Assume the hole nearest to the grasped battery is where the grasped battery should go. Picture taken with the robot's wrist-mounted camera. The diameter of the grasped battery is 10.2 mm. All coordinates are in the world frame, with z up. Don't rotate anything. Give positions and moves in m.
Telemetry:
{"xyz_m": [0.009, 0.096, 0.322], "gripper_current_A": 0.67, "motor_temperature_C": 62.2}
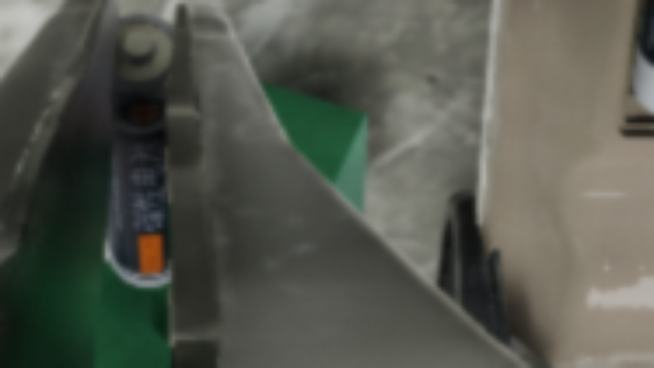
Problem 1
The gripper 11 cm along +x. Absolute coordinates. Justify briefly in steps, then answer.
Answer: Now at [0.009, 0.096, 0.322]
Move by [0.110, 0.000, 0.000]
x: 0.009 + 0.110 = 0.119
y: 0.096 + 0.000 = 0.096
z: 0.322 + 0.000 = 0.322
Answer: [0.119, 0.096, 0.322]
